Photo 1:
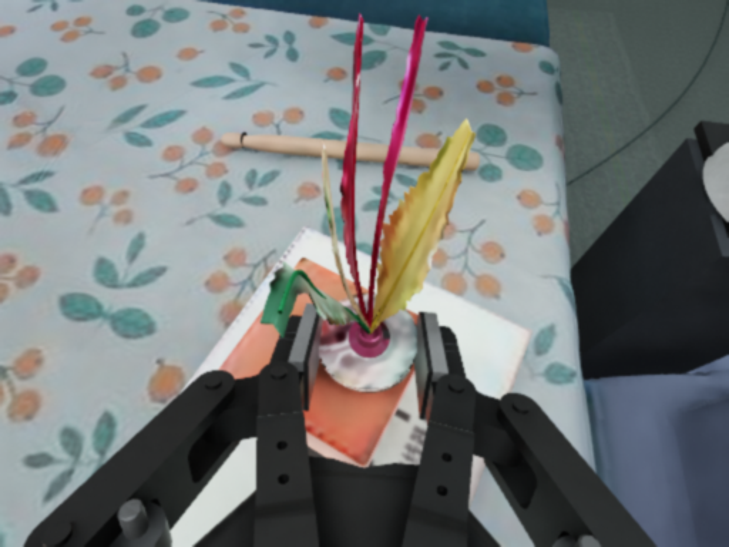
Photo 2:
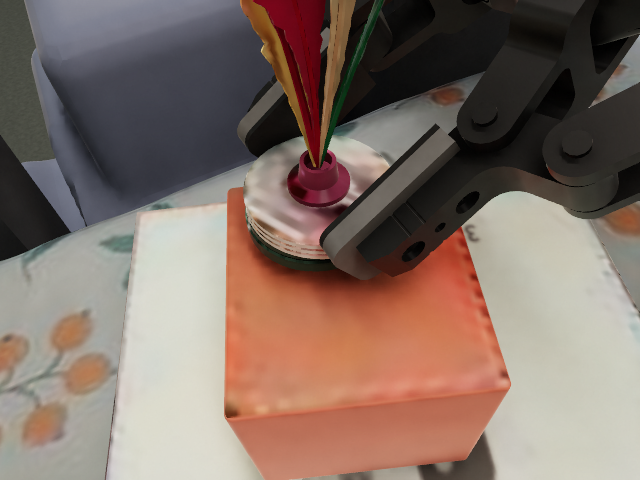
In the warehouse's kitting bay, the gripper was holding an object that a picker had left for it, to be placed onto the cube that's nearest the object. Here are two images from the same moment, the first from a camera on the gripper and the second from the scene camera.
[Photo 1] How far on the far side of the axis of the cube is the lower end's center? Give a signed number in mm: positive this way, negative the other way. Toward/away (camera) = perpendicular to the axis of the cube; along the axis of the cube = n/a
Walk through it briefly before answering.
Photo 1: lower end at [369, 346], cube at [329, 347]
Photo 2: lower end at [316, 215], cube at [349, 271]
Let g be the gap along the axis, d the offset away from photo 1's camera, and s the offset to the right in photo 1
s ≈ 17.2 mm
In photo 1 it looks -2.0 mm out along the axis: 0.34 g + 0.93 d - 0.13 s = -2.0
In photo 2 it looks 16.1 mm out along the axis: 0.54 g - 0.5 d + 0.67 s = 16.1
Solving: g = 6.5 mm, d = -2.1 mm
Answer: -2.1
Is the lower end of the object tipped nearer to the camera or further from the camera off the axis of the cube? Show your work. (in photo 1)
If it were straight, the object would be seen about 20° from end-on
It's seen about 18° from end-on
Its top leans 20 - 18 = 2° nearer to the camera, so its lower end points further from the camera
Answer: further
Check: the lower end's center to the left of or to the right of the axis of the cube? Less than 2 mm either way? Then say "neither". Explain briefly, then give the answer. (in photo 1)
Lower end at [369, 346], cube at [329, 347]
Gap along the axis ≈ 6.3 mm
Pushed straight on, it lands at [369, 351]
Its miss has a component of 39.6 px to the right
Scale that way ≈ 2.29 px/mm
Offset = 39.6 / 2.29 = 17.3 mm
Answer: right
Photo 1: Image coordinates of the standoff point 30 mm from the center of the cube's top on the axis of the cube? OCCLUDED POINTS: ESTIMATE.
[325, 320]
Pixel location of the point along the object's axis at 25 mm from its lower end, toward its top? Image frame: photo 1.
[372, 325]
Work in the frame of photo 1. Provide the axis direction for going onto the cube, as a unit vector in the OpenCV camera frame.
[-0.02, 0.49, 0.87]
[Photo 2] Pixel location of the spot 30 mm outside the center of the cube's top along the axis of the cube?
[347, 200]
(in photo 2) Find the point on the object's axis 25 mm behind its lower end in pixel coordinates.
[313, 148]
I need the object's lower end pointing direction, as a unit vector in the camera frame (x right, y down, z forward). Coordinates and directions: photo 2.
[0.03, 0.61, 0.79]
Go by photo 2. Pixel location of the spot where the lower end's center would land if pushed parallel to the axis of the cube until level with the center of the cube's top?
[318, 228]
